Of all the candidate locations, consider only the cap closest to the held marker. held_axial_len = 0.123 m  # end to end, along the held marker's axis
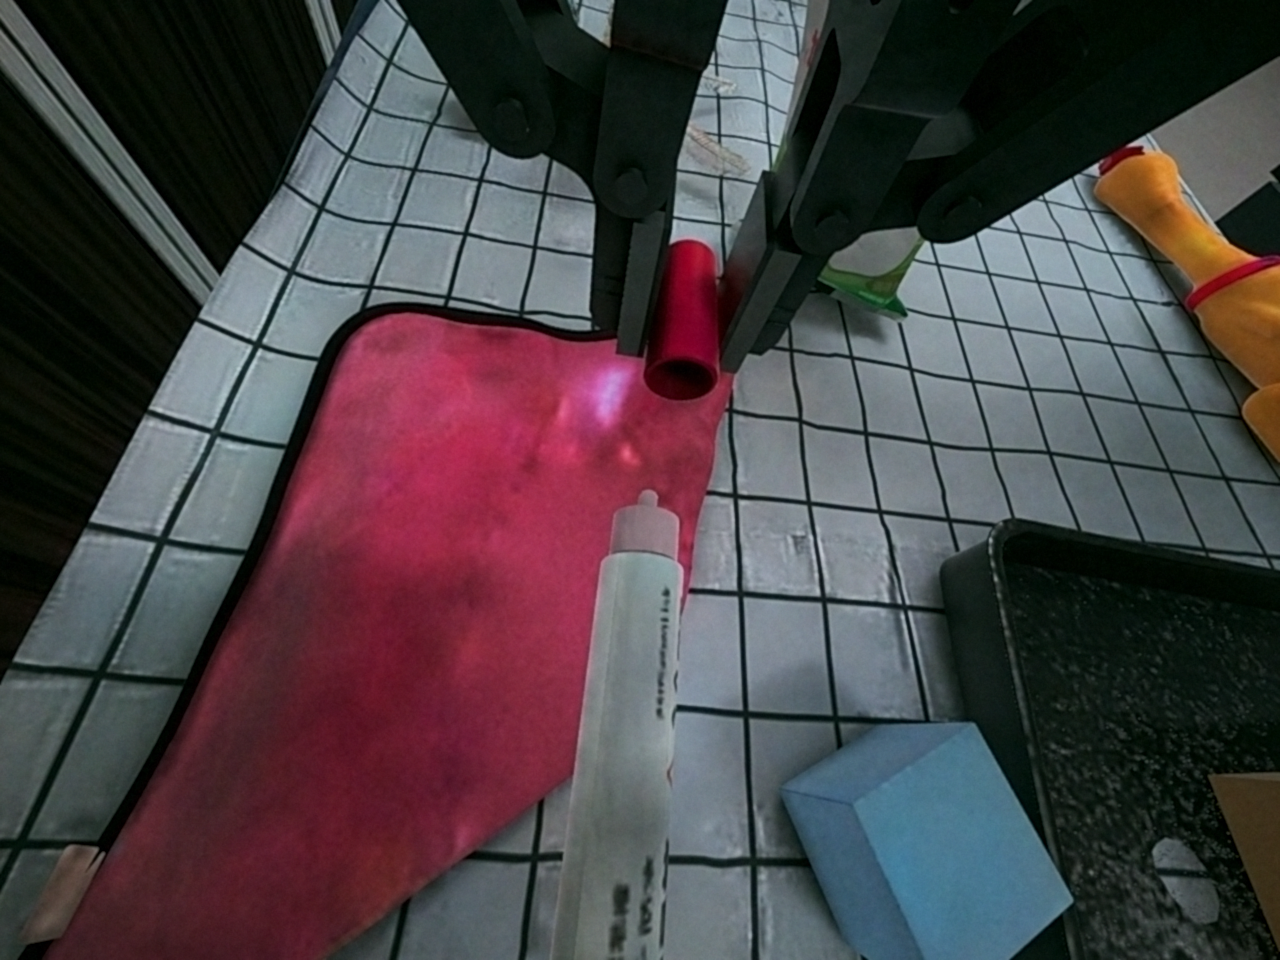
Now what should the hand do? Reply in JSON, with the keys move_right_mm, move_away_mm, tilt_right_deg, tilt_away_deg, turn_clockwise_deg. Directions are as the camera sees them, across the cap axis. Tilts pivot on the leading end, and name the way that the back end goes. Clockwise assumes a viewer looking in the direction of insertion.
{"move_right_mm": 4.9, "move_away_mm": -1.9, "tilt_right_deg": 0, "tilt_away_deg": 1, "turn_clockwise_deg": 0}
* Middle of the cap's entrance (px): (680, 380)
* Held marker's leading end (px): (649, 490)
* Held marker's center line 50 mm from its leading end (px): (622, 784)
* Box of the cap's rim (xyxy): [648, 360, 713, 399]
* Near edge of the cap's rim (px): (682, 359)
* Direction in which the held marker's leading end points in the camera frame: [0.09, -0.89, 0.45]
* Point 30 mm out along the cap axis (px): (673, 508)
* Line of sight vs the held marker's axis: 64.1°
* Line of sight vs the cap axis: 52.7°
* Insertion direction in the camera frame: [0.08, -0.90, 0.44]

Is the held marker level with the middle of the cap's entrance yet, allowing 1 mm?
No
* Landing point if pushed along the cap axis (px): (657, 384)
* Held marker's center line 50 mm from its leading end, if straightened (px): (625, 784)
